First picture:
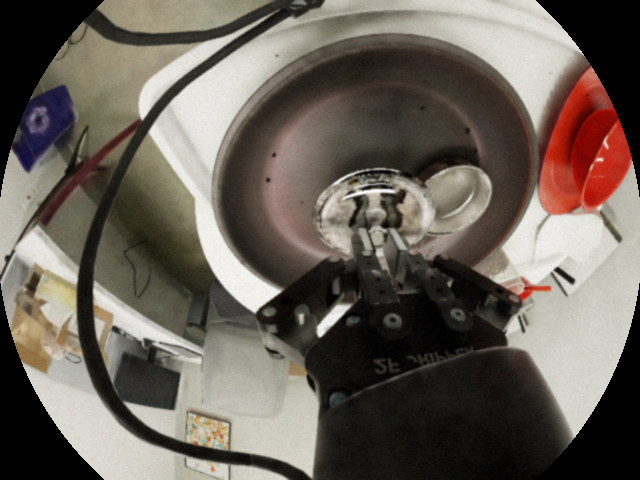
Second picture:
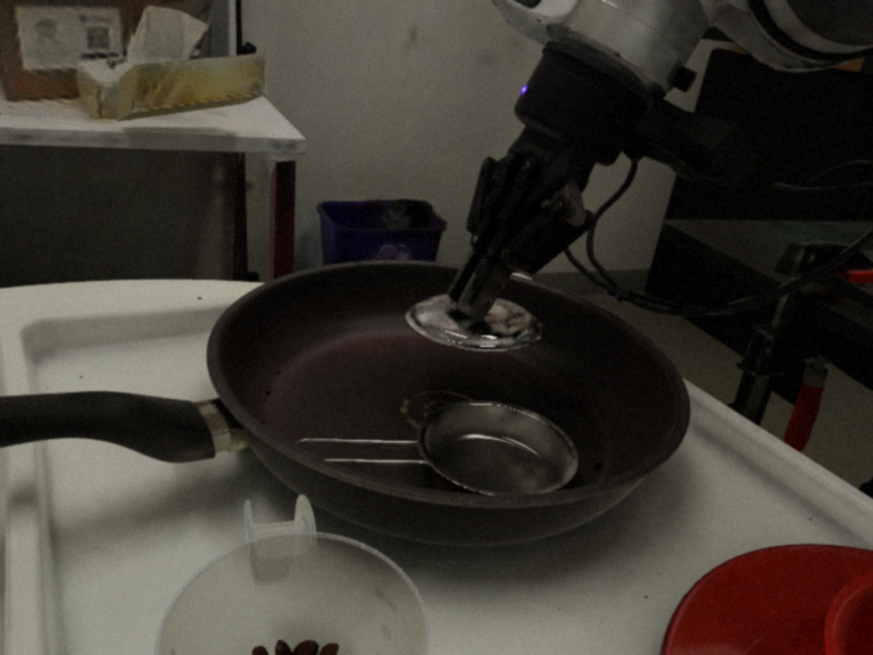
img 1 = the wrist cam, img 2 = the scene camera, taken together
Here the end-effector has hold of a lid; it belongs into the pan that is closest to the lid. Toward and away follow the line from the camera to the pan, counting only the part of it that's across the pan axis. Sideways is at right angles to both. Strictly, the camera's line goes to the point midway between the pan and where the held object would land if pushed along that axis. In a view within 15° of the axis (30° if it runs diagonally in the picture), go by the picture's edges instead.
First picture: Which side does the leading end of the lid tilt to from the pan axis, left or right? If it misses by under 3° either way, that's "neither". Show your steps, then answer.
Leading end at [375, 220]
10 mm back along its center line: [376, 230]
If it were straight, that would be at [377, 229]
The difference has a component of 1.0 px left
At about 1.33 px/mm, that's 1.0 / 1.33 = 0.8 mm
Its tail end leans asin(0.8 / 10) = 5° that way, so its leading end points right
=> right
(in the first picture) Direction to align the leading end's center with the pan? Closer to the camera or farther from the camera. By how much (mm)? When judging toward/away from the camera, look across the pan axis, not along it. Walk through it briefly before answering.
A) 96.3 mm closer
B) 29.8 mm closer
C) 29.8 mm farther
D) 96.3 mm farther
The first picture: leading end at [375, 220], pan at [394, 235]
The second picture: leading end at [474, 322], pan at [451, 344]
Let g be the gap along the axis, d the offset away from the first picture's camera, and s the offset to the right in the first picture
s ≈ -12.7 mm
In the first picture it looks -15.2 mm out along the axis: 0.79 g + 0.62 d + 0.03 s = -15.2
In the second picture it looks 17.7 mm out along the axis: 0.89 g - 0.31 d - 0.34 s = 17.7
Solving: g = 4.6 mm, d = -29.8 mm
=> C
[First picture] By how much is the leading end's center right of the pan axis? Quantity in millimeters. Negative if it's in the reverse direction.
-12.7
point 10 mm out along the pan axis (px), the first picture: [397, 243]
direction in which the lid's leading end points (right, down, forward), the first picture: [0.07, -0.78, 0.63]
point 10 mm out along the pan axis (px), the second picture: [453, 331]
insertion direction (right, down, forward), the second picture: [-0.12, 0.89, 0.44]
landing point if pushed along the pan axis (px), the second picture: [473, 328]
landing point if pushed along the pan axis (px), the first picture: [374, 216]
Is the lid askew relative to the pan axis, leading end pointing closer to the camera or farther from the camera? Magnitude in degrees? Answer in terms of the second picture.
4° closer
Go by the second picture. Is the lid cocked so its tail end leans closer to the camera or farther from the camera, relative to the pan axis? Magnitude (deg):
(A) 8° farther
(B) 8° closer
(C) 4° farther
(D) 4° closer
C
